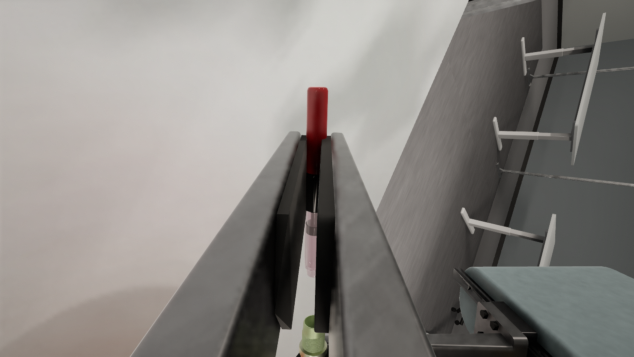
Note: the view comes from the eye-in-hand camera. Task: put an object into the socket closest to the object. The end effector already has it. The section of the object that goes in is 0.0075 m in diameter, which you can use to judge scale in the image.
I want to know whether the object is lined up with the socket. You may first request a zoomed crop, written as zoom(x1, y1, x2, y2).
zoom(240, 157, 440, 357)
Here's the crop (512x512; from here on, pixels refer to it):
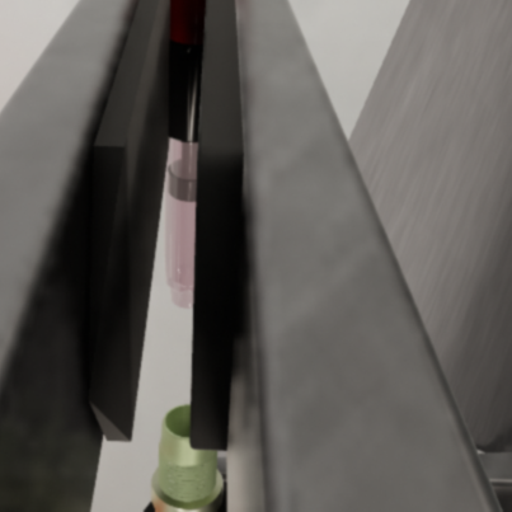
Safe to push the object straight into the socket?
No. Swing the object's rear end 13° away from the viewer, pivoting on its leading end. Move the object 1 mm to the right and 6 mm toward the viewer. Then guide it straight in.
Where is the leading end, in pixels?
[187, 296]
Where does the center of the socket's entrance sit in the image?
[188, 421]
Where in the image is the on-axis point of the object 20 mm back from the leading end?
[190, 187]
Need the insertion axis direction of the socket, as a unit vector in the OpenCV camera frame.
[-0.03, 0.99, 0.16]
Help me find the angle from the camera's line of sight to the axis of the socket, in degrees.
53
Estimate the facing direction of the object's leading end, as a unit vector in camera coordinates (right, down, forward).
[-0.02, 0.93, 0.38]
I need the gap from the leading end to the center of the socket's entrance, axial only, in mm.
17
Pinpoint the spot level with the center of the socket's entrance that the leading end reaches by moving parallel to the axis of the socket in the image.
[184, 395]
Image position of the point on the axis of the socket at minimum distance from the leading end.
[191, 316]
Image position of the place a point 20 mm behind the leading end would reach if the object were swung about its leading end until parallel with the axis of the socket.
[191, 174]
